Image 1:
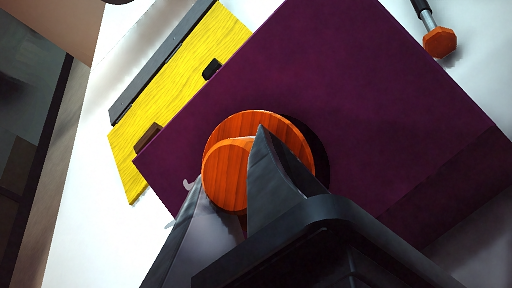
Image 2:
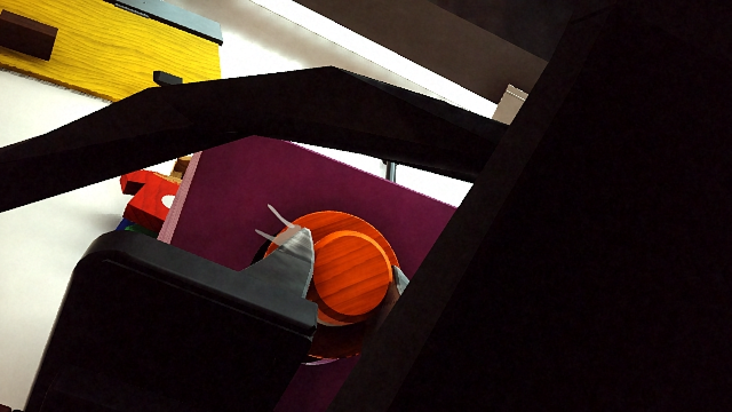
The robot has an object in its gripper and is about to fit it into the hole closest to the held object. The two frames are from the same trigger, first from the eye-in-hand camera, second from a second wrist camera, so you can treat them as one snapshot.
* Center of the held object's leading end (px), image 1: (258, 171)
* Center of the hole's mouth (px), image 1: (272, 172)
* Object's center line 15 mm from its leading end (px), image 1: (232, 177)
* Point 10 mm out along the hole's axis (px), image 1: (260, 175)
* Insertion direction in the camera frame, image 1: [0.39, -0.05, 0.92]
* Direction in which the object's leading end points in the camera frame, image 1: [0.46, -0.06, 0.89]
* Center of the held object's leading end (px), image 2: (331, 284)
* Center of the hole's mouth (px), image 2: (314, 292)
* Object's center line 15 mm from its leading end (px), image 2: (350, 275)
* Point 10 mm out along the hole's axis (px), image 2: (327, 289)
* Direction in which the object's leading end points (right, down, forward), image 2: [-0.34, 0.25, 0.91]
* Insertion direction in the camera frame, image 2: [-0.39, 0.18, 0.90]
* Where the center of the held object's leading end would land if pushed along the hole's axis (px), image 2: (317, 287)
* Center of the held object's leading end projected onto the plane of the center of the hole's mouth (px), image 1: (270, 167)
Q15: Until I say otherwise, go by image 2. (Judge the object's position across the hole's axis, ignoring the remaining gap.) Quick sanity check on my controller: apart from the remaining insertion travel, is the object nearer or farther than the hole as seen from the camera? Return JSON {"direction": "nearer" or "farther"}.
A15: {"direction": "farther"}
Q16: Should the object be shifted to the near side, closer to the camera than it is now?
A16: Yes
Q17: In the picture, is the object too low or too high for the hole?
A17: It's too high in the picture.
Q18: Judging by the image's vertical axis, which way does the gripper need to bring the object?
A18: Down
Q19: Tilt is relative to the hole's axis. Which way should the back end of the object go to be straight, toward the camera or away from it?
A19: Away from the camera, by 2°.
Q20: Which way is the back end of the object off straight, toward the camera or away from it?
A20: Toward the camera, by 2°.
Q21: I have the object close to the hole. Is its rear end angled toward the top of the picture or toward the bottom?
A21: Top
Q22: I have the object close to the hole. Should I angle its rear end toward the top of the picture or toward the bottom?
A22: Bottom
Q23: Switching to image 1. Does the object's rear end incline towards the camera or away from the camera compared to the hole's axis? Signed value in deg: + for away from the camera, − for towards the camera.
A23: 5
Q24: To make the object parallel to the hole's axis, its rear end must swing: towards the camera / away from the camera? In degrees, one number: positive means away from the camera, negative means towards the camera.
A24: -5
